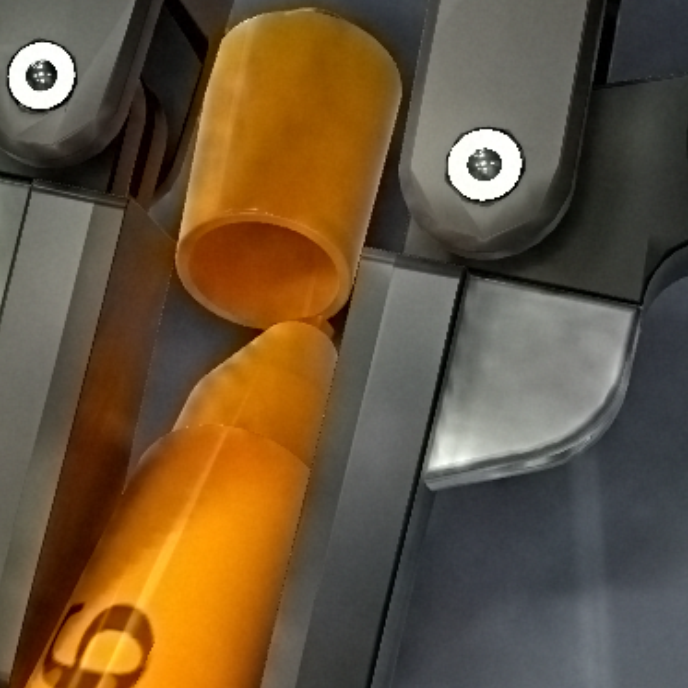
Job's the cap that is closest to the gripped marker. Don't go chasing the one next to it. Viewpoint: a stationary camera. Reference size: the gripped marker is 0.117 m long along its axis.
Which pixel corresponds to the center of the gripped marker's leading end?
[308, 321]

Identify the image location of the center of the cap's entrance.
[263, 273]

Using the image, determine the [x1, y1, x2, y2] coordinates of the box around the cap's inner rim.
[187, 221, 338, 323]

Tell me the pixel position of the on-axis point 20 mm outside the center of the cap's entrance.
[224, 450]

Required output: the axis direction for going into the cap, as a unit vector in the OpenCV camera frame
[0.22, -0.77, 0.60]

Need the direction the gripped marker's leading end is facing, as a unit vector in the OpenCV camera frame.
[0.33, -0.59, 0.73]

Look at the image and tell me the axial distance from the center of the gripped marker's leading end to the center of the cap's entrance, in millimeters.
4.2

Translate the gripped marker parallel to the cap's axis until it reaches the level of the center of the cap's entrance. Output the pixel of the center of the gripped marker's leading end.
[315, 286]

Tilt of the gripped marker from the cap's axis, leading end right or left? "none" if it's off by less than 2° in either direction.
right

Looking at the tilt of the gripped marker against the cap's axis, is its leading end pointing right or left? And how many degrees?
7.7° right

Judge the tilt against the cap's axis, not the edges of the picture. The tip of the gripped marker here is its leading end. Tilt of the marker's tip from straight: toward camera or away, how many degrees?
Away, 12.2°

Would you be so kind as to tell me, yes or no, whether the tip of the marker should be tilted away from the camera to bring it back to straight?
No
